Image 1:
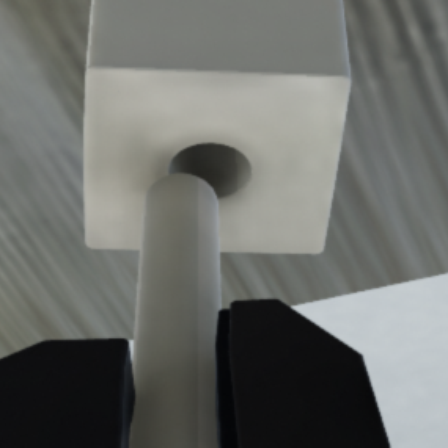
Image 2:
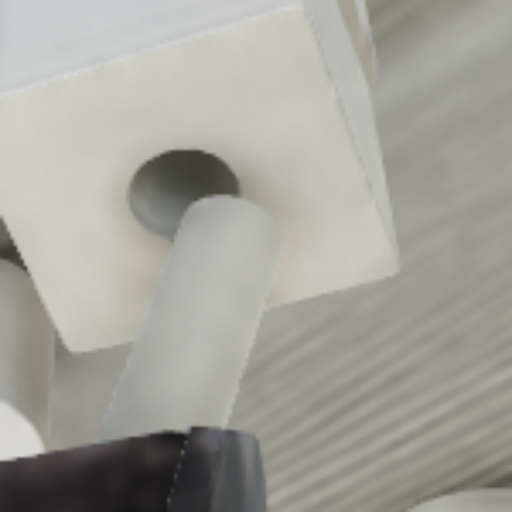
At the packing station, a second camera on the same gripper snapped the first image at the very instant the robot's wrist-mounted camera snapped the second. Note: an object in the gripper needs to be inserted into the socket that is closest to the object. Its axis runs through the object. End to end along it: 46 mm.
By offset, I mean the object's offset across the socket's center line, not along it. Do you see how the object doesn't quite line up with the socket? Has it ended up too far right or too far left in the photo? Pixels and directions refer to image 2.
It's ended up too far right.
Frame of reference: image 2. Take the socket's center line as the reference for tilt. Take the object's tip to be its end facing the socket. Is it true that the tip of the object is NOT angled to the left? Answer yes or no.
yes
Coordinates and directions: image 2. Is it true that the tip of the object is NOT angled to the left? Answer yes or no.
yes
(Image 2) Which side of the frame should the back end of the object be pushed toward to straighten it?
Right
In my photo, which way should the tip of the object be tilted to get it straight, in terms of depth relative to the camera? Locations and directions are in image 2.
Away from the camera
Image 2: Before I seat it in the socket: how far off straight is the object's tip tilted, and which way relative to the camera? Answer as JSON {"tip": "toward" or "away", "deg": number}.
{"tip": "toward", "deg": 6}
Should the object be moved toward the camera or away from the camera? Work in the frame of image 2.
toward the camera
